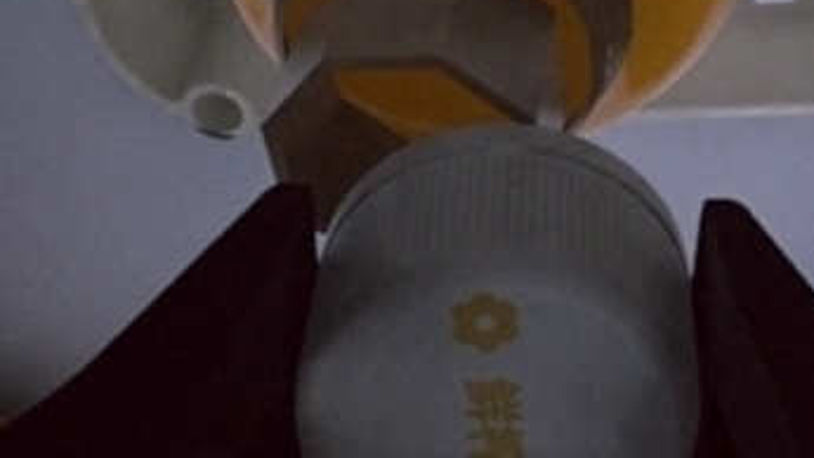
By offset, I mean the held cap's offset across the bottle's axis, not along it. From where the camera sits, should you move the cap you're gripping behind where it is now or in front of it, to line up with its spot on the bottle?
In front

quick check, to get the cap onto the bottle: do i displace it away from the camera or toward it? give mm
toward the camera, 4.3 mm

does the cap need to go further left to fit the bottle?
yes

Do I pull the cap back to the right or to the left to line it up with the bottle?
left

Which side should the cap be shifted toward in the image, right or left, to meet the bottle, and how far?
Left, 10.4 mm

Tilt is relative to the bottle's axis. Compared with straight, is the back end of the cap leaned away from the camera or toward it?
Toward the camera

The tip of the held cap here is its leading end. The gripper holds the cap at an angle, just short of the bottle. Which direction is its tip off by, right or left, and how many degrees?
Left, 3 degrees
